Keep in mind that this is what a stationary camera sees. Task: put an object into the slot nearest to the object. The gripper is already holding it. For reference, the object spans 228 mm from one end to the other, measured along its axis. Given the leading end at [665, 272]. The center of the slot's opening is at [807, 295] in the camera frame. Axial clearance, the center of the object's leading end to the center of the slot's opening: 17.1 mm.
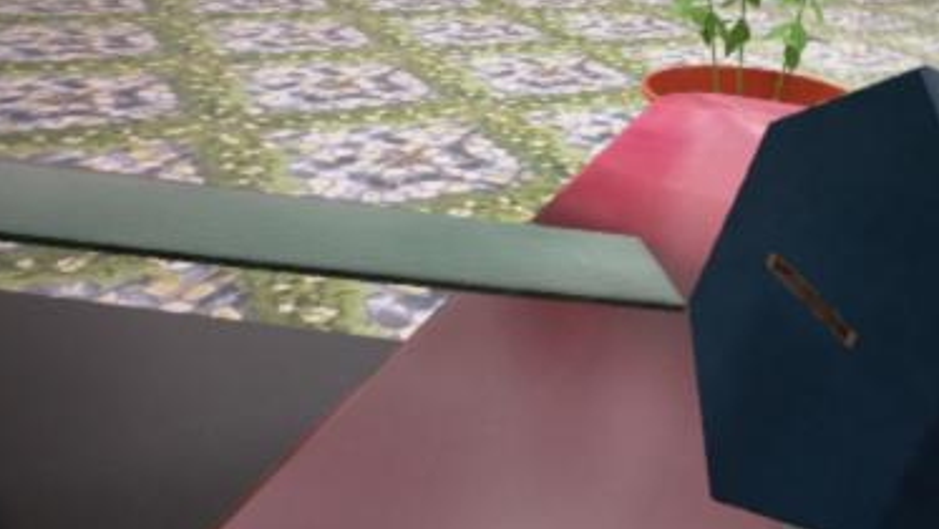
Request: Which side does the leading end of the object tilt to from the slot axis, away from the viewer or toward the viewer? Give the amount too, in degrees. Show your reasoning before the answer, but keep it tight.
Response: If it were straight, the object would be seen about 64° from end-on
It's seen about 71° from end-on
Its tail end leans 71 - 64 = 7° away from the viewer, so its leading end points toward the viewer
Final answer: 7 degrees toward
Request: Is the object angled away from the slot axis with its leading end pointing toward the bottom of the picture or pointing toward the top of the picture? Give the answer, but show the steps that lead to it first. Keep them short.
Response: Leading end at [665, 272]
50 mm back along its center line: [124, 200]
If it were straight, that would be at [126, 125]
The difference has a component of 77.1 px toward the bottom of the picture
At about 12.03 px/mm, that's 77.1 / 12.03 = 6.4 mm
Its tail end leans asin(6.4 / 50) = 7° that way, so its leading end points toward the top of the picture
Final answer: up
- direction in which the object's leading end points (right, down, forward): [0.95, 0.15, 0.26]
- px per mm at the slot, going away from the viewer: 5.5
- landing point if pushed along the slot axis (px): [802, 309]
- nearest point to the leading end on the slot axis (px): [671, 256]
